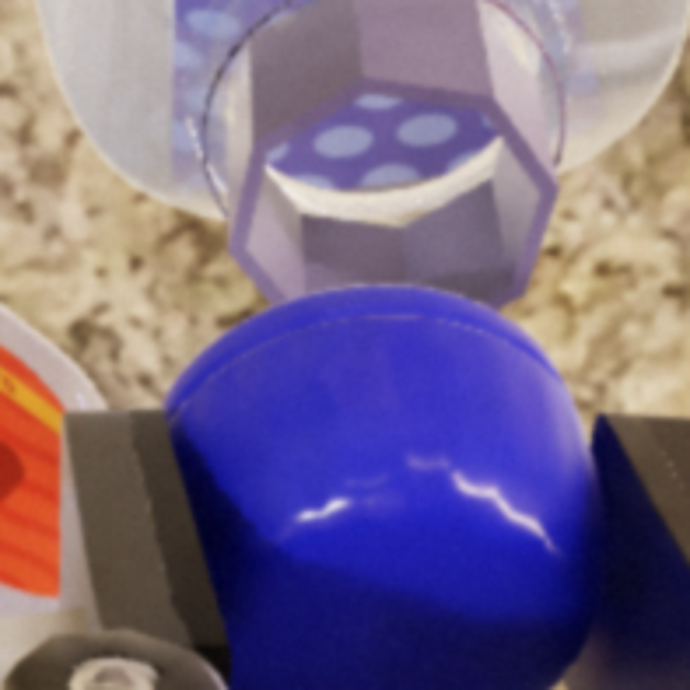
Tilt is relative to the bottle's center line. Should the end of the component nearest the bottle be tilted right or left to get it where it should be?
right
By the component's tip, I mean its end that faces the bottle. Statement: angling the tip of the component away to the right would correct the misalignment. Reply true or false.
true
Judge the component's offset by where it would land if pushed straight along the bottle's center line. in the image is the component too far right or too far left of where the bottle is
too far left
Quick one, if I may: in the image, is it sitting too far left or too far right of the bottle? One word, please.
left
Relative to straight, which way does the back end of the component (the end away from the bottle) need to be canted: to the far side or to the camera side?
Camera side
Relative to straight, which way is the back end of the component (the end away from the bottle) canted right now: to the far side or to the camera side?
Far side
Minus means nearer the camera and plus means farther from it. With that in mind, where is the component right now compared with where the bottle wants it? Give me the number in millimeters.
+2.4 mm
